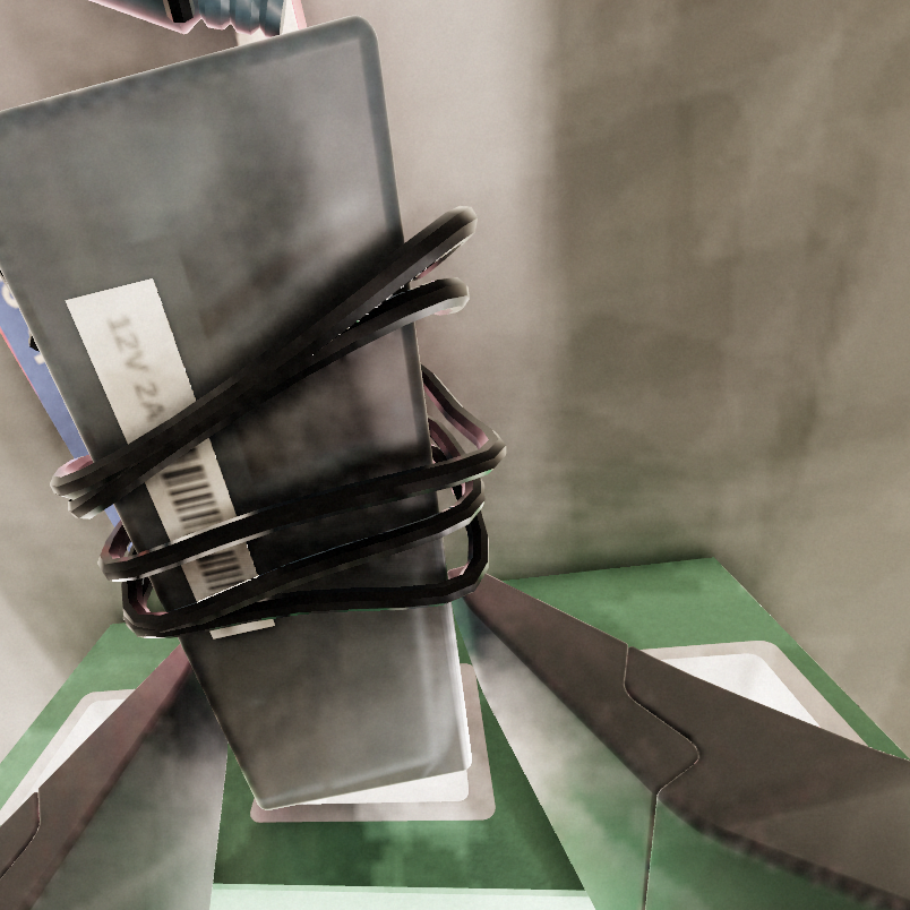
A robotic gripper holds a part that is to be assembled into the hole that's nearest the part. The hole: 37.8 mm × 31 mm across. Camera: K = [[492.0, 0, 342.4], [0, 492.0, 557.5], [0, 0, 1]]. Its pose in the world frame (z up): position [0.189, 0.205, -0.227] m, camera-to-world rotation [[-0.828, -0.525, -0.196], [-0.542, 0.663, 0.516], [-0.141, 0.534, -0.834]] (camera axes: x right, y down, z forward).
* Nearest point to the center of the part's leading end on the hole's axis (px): (362, 700)
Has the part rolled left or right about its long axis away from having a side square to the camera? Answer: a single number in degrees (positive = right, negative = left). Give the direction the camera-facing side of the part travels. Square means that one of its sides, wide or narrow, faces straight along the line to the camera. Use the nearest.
-7.0
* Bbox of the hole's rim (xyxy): [272, 674, 469, 804]
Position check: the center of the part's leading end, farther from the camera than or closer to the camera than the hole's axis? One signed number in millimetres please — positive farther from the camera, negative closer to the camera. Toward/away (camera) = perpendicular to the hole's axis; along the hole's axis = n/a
-6
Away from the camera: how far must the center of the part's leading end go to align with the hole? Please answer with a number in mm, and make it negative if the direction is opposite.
6
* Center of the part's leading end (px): (358, 725)
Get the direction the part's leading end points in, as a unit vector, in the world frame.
[-0.72, 0.70, 0.02]
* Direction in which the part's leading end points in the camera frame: [0.21, 0.85, 0.48]
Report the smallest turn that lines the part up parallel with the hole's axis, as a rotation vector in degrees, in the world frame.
[-1, -1, 0]
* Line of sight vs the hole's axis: 40.2 degrees
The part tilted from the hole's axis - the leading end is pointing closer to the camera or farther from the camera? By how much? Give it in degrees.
Closer, 1.2 degrees
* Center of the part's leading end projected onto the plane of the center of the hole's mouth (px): (368, 759)
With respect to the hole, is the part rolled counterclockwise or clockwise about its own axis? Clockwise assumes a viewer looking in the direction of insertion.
Counterclockwise
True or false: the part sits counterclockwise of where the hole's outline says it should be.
True.
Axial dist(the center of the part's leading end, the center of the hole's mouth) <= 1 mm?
No
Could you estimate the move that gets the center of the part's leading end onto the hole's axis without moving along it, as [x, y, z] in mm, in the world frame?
[-0.2, -0.2, -6.2]
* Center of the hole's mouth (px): (372, 734)
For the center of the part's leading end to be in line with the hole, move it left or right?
Right
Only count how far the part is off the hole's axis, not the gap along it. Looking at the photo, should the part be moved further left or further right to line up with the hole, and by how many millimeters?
Further right, 2 mm
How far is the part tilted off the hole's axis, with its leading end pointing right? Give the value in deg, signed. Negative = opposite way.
-0.7
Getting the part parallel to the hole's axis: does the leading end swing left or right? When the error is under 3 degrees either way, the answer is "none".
none
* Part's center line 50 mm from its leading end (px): (290, 488)
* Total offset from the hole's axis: 6 mm
